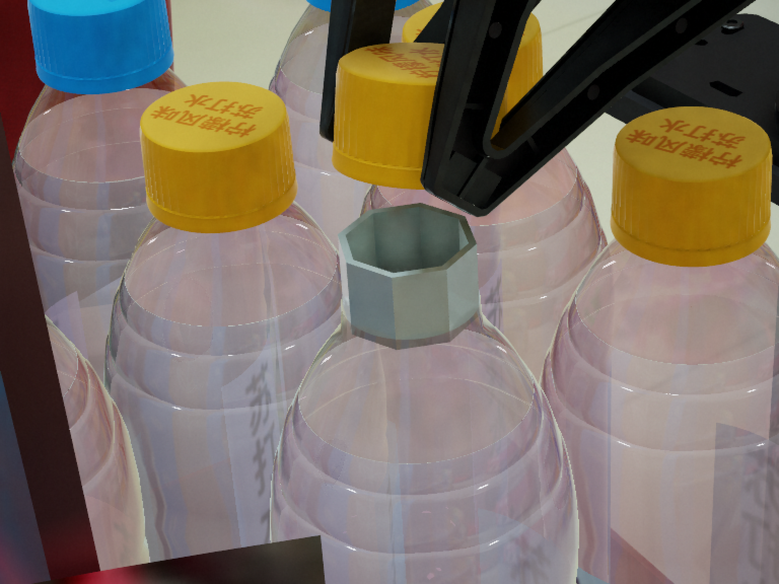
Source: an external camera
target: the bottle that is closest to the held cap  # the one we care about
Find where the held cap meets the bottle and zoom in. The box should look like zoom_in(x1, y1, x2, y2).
zoom_in(290, 0, 590, 300)
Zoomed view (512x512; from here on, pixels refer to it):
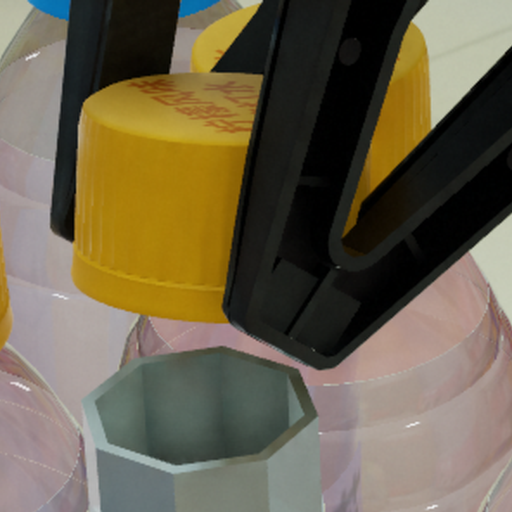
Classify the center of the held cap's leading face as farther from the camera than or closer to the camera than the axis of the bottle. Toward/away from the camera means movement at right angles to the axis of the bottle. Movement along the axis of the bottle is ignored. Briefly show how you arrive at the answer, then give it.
Leading end at (219, 279), bottle at (198, 407)
Gap along the axis ≈ 14.5 mm
Pushed straight on, it lands at (226, 396)
Its miss has a component of 9.1 px farther from the camera
Scale that way ≈ 4.91 px/mm
Offset = 9.1 / 4.91 = 1.9 mm
Answer: farther
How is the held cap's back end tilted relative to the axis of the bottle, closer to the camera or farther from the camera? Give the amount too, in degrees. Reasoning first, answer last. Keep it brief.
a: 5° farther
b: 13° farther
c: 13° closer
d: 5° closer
Leading end at (219, 279)
10 mm back along its center line: (223, 187)
If it were straight, that would be at (215, 195)
The difference has a component of 10.3 px farther from the camera
At about 4.57 px/mm, that's 10.3 / 4.57 = 2.3 mm
Its back end leans asin(2.3 / 10) = 13° that way, so its leading end points closer to the camera
Answer: b
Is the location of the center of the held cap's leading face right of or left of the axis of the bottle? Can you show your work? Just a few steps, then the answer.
Leading end at (219, 279), bottle at (198, 407)
Gap along the axis ≈ 14.5 mm
Pushed straight on, it lands at (226, 396)
Its miss has a component of 28.3 px right
Scale that way ≈ 9.33 px/mm
Offset = 28.3 / 9.33 = 3.0 mm
Answer: right
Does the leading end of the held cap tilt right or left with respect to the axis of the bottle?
left
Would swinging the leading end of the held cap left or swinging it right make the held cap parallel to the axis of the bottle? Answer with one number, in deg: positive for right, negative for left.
5
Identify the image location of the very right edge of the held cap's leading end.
(369, 283)
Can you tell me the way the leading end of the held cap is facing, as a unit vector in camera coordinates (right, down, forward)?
[-0.03, 0.94, 0.34]
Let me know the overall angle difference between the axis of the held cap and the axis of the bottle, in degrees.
14°
